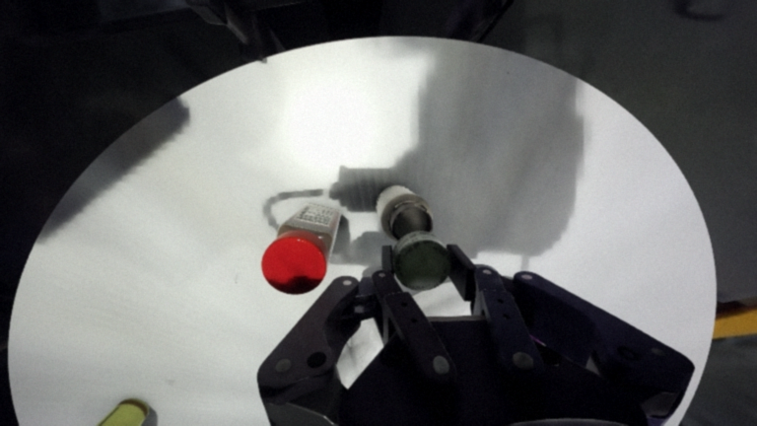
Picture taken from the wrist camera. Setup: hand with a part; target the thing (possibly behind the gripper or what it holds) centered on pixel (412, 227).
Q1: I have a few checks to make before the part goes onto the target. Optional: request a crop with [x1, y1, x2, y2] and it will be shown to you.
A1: [350, 190, 470, 310]
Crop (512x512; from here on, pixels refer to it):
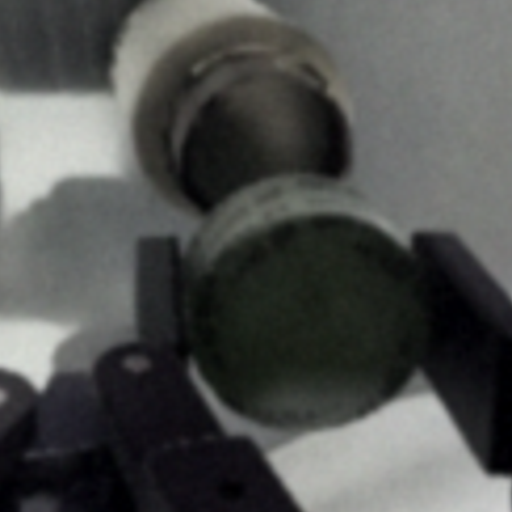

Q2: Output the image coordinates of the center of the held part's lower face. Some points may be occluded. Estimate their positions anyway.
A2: (293, 282)

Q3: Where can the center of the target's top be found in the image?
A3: (268, 157)

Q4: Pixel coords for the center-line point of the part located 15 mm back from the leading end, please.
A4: (311, 329)

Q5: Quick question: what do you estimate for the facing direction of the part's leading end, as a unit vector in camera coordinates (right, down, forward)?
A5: [-0.02, -0.30, 0.95]

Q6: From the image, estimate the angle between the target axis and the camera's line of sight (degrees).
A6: 22°

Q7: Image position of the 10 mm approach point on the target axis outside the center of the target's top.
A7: (281, 174)

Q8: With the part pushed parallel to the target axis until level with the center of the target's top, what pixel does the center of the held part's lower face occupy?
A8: (263, 233)

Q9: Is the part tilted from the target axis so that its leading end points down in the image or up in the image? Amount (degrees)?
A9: Up, 4°

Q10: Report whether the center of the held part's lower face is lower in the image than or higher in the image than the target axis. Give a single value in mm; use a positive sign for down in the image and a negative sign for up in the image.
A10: 15.1

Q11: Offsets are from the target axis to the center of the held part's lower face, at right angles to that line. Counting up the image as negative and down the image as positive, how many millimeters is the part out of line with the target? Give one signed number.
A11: +15.1 mm
